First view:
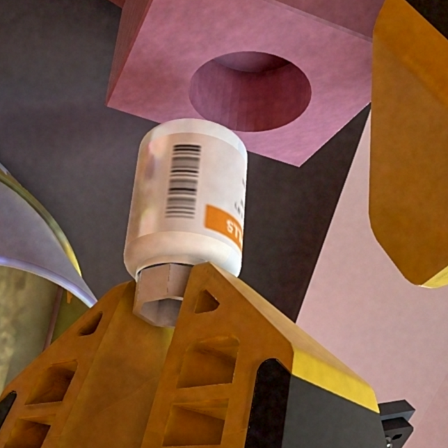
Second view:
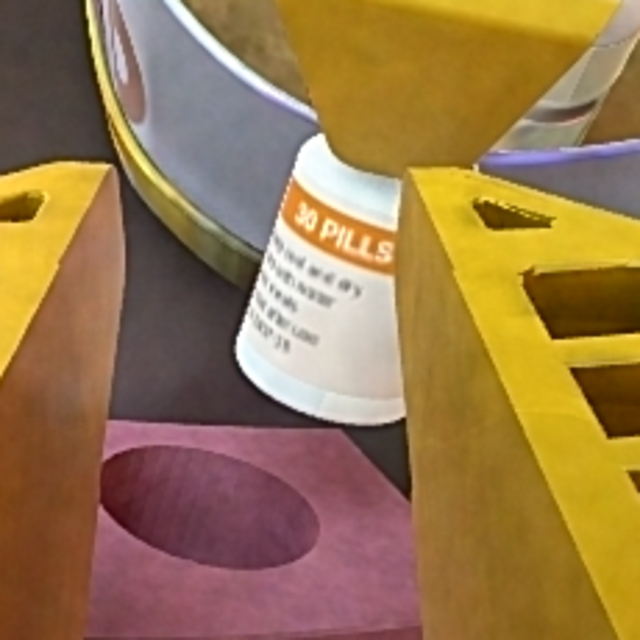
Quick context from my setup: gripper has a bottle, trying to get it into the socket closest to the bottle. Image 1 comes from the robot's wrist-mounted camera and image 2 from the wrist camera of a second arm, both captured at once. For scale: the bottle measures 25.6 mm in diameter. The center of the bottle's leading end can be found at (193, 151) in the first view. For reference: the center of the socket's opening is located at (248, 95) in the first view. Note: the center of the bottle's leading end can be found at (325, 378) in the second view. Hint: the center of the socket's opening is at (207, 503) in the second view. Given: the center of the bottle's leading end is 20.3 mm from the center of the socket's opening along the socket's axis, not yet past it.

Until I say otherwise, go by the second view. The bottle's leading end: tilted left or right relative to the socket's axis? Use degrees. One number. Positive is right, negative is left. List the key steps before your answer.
Leading end at (325, 378)
20 mm back along its center line: (371, 250)
If it were straight, that would be at (365, 245)
The difference has a component of 6.0 px right
At about 7.66 px/mm, that's 6.0 / 7.66 = 0.8 mm
Its tail end leans asin(0.8 / 20) = 2° that way, so its leading end points left
Answer: -2
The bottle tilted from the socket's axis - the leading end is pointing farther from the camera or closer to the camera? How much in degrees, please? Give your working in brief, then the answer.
If it were straight, the bottle would be seen about 67° from end-on
It's seen about 64° from end-on
Its tail end leans 67 - 64 = 3° closer to the camera, so its leading end points farther from the camera
Answer: farther, 3°
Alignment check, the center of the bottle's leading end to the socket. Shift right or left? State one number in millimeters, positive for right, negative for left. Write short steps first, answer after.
Leading end at (325, 378), socket at (207, 503)
Gap along the axis ≈ 20.3 mm
Pushed straight in, it lands at (286, 498)
Its miss has a component of 73.0 px right
Scale that way ≈ 7.35 px/mm
Offset = 73.0 / 7.35 = 9.9 mm
Answer: -9.9
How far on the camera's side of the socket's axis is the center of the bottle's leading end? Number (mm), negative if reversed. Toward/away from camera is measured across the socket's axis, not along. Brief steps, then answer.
The second view: leading end at (325, 378), socket at (207, 503)
The first view: leading end at (193, 151), socket at (248, 95)
Let g be the gap along the axis, d the offset away from the second view's camera, and s the offset to the right in the second view
s ≈ 9.9 mm
In the second view it looks 21.1 mm out along the axis: 0.86 g + 0.51 d - 0.02 s = 21.1
In the first view it looks -11.9 mm across the axis (right is positive): -0.82 d - 0.58 s = -11.9
Solving: g = 20.3 mm, d = 7.5 mm
Answer: -7.5
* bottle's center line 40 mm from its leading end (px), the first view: (177, 305)
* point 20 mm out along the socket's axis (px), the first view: (242, 163)
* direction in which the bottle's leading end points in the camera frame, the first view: [0.11, -0.91, 0.41]
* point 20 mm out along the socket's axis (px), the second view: (245, 380)
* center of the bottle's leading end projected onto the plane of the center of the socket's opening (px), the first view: (201, 82)
